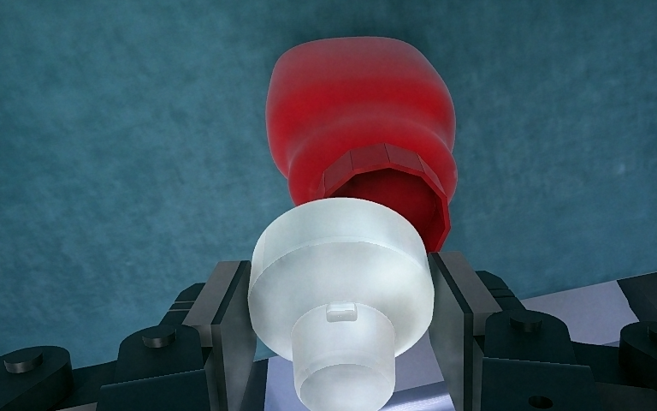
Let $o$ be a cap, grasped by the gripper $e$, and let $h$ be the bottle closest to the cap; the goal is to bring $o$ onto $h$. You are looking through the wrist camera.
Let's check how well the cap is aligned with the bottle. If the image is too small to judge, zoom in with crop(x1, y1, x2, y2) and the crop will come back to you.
crop(180, 61, 530, 411)
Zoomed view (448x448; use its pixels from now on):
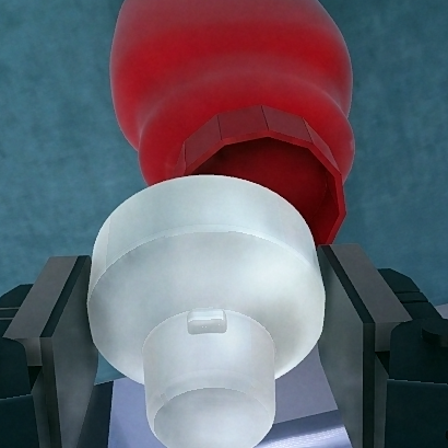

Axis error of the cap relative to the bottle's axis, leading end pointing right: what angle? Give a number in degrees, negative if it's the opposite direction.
2

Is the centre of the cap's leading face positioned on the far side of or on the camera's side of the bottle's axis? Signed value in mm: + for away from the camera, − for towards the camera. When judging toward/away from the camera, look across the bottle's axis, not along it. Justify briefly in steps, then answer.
Leading end at (203, 262), bottle at (259, 211)
Gap along the axis ≈ 15.1 mm
Pushed straight on, it lands at (200, 222)
Its miss has a component of 2.1 px away from the camera
Scale that way ≈ 4.25 px/mm
Offset = 2.1 / 4.25 = 0.5 mm
So: 0.5

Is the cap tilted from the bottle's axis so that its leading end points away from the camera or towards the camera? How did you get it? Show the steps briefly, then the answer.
Leading end at (203, 262)
30 mm back along its center line: (210, 394)
If it were straight, that would be at (213, 371)
The difference has a component of 24.7 px away from the camera
At about 5.02 px/mm, that's 24.7 / 5.02 = 4.9 mm
Its rear end leans asin(4.9 / 30) = 9° that way, so its leading end points towards the camera
So: Towards
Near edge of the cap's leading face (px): (186, 174)
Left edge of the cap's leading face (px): (95, 276)
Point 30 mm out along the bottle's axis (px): (279, 298)
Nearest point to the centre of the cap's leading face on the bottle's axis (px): (268, 250)
